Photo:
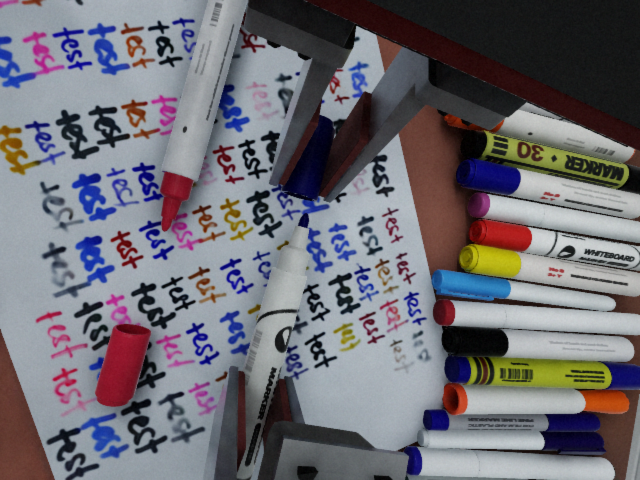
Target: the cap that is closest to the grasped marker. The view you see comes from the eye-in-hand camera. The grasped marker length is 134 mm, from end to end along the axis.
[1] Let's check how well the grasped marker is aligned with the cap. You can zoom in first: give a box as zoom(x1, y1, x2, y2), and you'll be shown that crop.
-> zoom(260, 150, 380, 270)
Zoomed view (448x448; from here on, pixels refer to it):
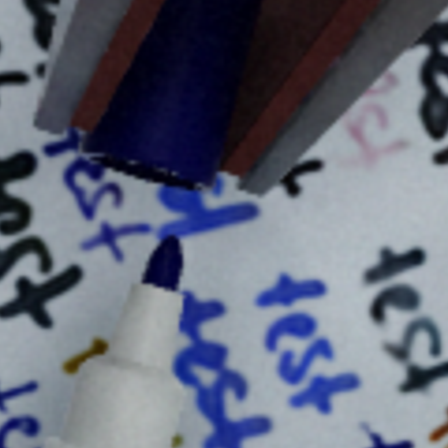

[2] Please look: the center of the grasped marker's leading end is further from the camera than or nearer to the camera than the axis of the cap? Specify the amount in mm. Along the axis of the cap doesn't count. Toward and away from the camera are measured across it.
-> Unclear from this view: somewhere between 9.0 mm nearer and 7.0 mm further. A closer look or another angle would help.

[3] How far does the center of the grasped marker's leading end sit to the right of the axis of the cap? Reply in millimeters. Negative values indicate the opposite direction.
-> +5.1

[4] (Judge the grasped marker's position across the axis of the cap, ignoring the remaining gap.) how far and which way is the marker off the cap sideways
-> 5.1 mm right
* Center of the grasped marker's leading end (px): [174, 233]
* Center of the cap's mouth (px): [145, 173]
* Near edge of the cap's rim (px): [146, 166]
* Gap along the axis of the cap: 5.8 mm
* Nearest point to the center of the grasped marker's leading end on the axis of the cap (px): [132, 221]
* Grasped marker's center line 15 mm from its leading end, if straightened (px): [140, 357]
